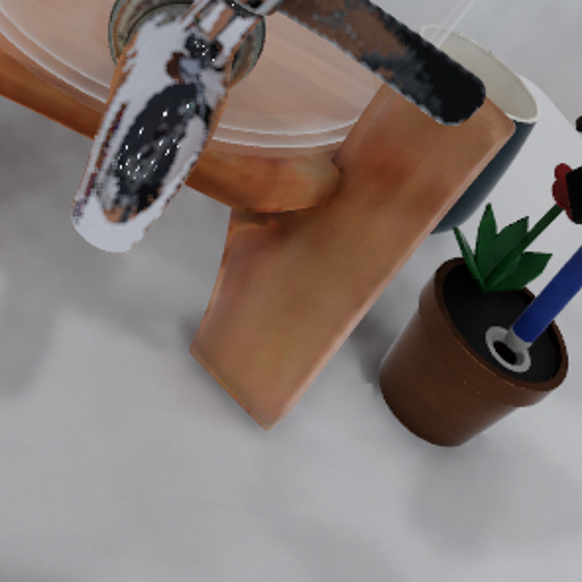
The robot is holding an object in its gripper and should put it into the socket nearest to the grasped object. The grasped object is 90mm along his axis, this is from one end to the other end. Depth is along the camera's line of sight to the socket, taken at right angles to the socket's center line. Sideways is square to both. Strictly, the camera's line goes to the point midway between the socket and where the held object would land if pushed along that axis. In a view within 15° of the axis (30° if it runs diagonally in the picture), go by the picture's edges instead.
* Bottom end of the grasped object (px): (513, 344)
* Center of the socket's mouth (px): (508, 349)
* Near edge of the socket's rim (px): (500, 356)
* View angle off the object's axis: 60°
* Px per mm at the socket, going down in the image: 2.6
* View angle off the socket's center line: 58°
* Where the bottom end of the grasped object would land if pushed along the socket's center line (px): (508, 349)

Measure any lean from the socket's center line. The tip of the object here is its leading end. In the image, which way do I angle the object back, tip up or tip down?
Tip up

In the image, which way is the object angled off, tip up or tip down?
Tip down
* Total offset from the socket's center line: 0 mm
